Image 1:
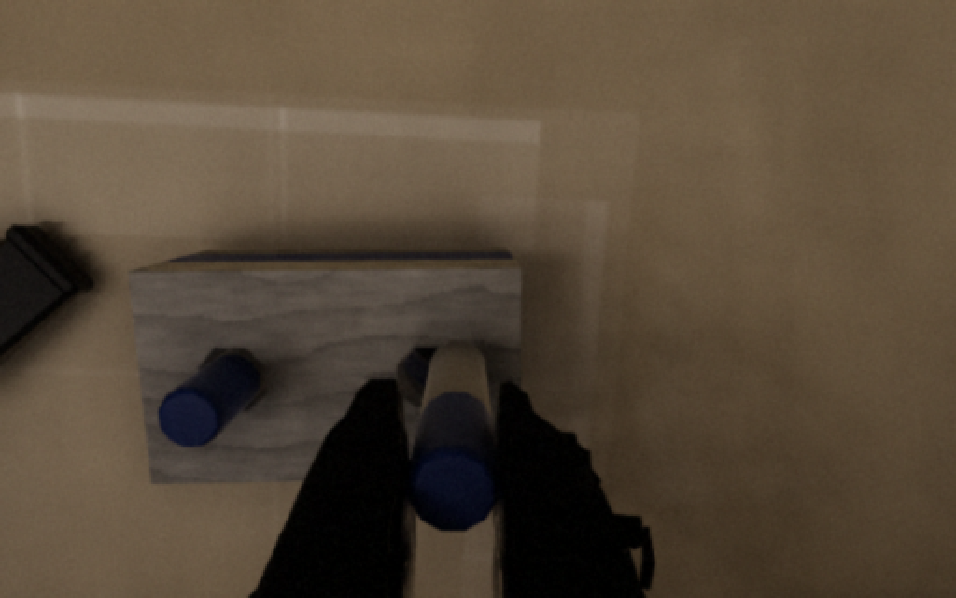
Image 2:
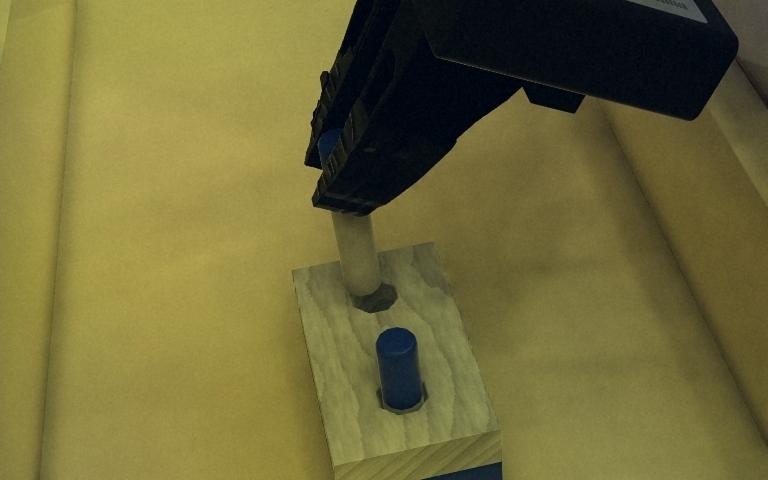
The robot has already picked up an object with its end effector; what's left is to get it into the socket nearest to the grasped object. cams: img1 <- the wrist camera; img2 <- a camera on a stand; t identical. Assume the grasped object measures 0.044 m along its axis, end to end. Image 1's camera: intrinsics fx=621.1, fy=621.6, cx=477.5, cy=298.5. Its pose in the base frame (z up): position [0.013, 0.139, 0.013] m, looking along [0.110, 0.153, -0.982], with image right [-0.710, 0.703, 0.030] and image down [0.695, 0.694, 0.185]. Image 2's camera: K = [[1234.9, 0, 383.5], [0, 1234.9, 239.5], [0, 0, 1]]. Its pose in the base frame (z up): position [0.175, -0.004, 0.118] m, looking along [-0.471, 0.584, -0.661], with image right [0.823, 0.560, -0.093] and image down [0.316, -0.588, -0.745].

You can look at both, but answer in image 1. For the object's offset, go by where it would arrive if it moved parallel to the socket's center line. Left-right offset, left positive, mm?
-4.4 mm
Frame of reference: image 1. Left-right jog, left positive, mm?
4.4 mm
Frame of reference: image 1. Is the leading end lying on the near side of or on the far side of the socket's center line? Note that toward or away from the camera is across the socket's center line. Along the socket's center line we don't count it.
near side
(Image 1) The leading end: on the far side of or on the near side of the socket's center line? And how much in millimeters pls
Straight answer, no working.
near side, 2.3 mm
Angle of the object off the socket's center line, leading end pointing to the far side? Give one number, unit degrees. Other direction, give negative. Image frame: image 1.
1
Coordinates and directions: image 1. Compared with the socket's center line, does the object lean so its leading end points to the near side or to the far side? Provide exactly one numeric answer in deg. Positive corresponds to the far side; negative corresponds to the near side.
1
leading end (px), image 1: [457, 366]
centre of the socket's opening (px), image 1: [430, 377]
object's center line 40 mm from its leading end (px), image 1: [453, 474]
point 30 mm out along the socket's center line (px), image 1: [418, 457]
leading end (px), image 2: [362, 283]
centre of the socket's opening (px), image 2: [374, 295]
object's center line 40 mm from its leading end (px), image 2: [339, 153]
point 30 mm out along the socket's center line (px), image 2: [361, 198]
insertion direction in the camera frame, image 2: [0.09, 0.74, 0.66]
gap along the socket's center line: 0.3 mm
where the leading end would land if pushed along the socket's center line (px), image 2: [363, 284]
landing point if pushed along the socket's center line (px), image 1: [457, 365]
